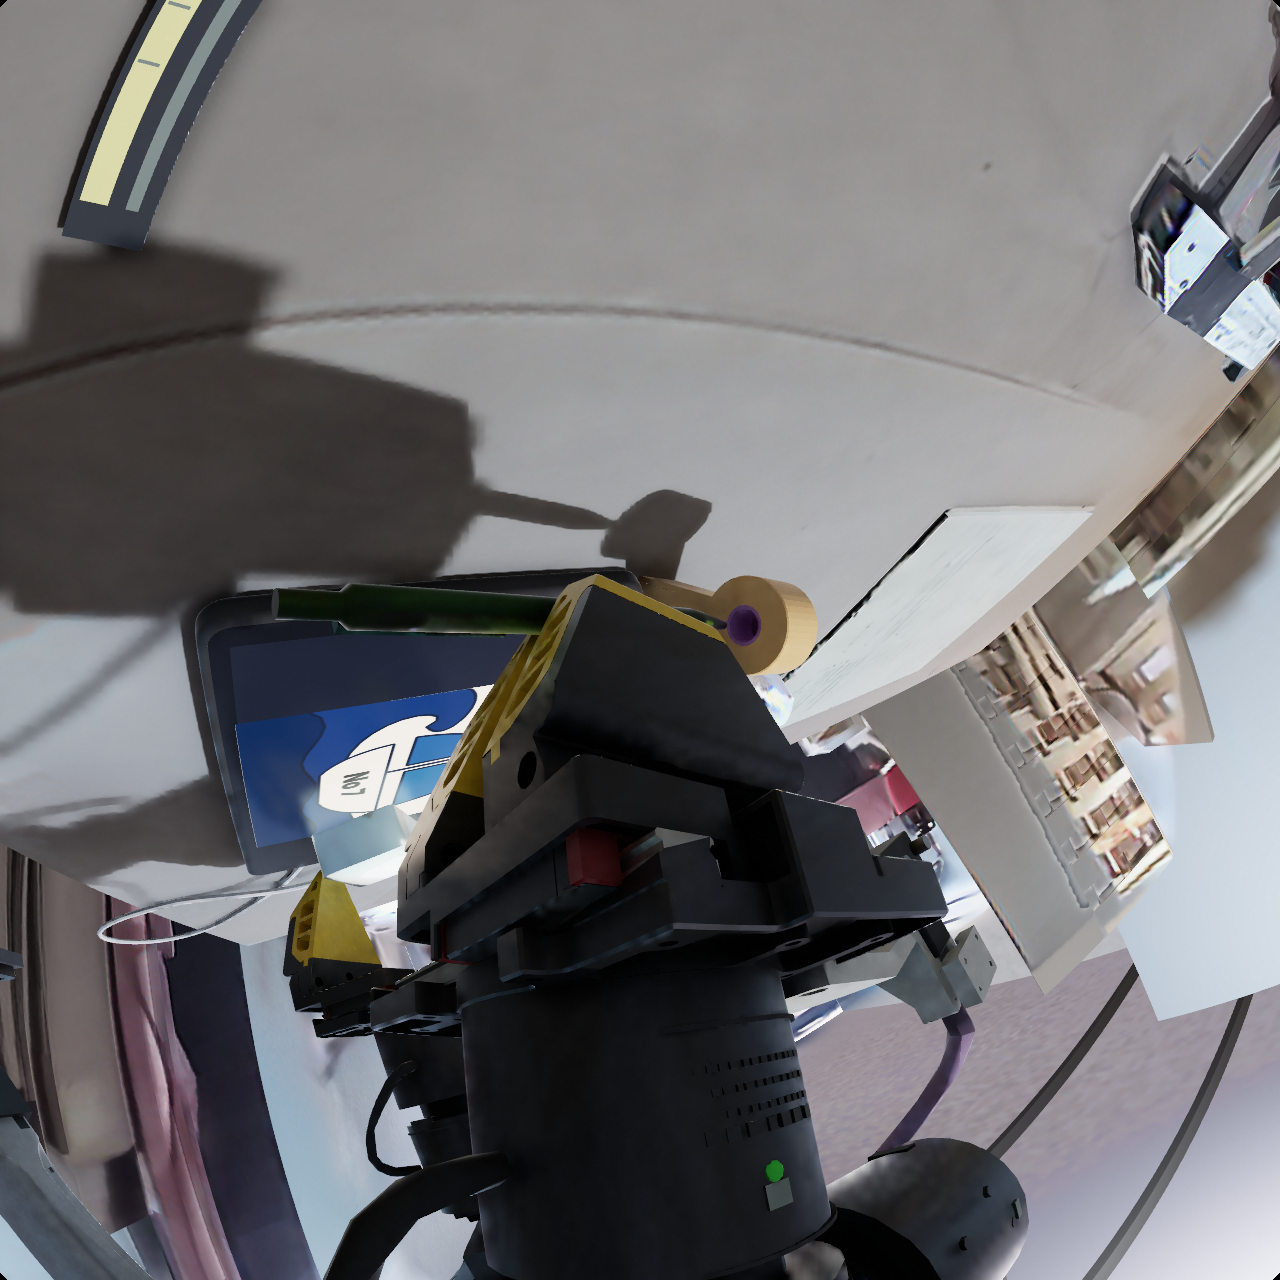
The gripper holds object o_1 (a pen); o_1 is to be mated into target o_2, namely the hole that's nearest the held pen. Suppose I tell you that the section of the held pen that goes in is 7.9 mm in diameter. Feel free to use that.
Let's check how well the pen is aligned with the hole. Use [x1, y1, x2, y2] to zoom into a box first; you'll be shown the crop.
[690, 580, 790, 680]
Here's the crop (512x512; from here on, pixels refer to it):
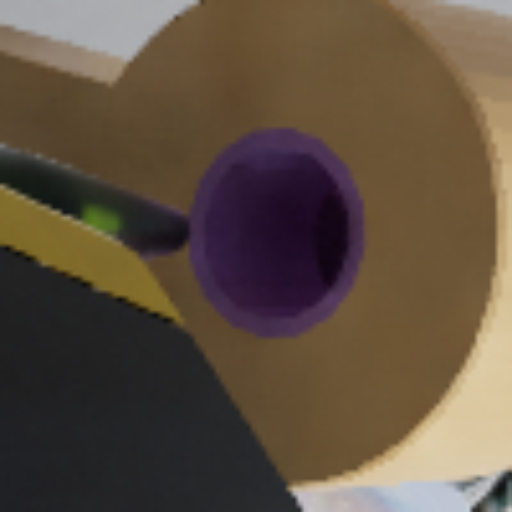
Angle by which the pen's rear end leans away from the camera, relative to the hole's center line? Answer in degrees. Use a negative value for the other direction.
+1
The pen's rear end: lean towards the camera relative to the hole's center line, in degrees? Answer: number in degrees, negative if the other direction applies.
-1
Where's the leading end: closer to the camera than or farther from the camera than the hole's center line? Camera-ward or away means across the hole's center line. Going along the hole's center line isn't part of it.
Farther
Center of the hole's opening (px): x=275, y=232
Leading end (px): x=180, y=231
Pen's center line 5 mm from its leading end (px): x=138, y=228
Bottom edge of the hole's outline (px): x=270, y=320
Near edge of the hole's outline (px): x=349, y=237
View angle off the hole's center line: 32°
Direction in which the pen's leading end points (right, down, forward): [0.67, 0.01, 0.74]
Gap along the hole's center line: 6 mm
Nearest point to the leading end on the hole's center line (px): x=226, y=230
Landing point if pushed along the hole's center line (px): x=229, y=234
